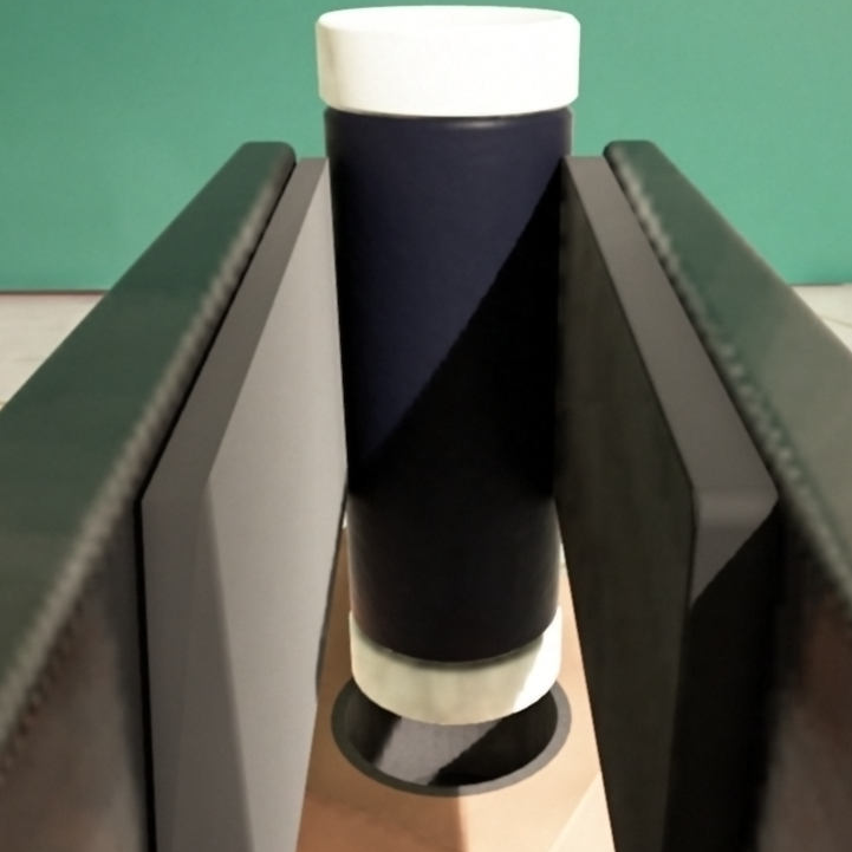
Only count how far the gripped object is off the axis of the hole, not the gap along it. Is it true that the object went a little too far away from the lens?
No
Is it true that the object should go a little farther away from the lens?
Yes
